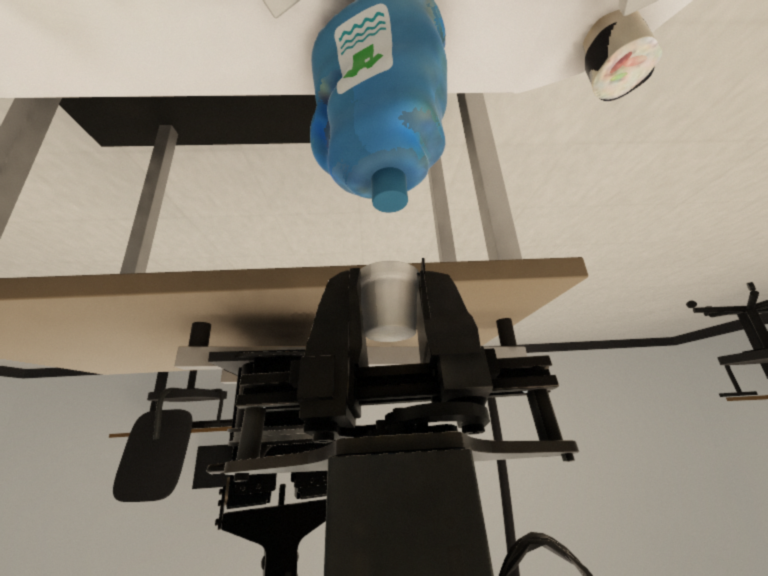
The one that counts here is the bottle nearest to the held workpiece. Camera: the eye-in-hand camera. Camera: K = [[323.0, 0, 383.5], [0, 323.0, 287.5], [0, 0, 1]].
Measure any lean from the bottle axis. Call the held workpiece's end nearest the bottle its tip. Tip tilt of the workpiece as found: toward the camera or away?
As found, the tip is tilted 4.6° away from the camera.
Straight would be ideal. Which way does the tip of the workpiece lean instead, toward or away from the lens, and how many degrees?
Away from the lens, 4.6°
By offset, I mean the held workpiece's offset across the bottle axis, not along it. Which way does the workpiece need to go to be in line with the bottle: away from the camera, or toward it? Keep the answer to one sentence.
It needs to go toward the camera.
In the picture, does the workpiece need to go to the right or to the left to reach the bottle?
It needs to go to the right.
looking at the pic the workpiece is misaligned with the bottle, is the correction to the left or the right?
to the right
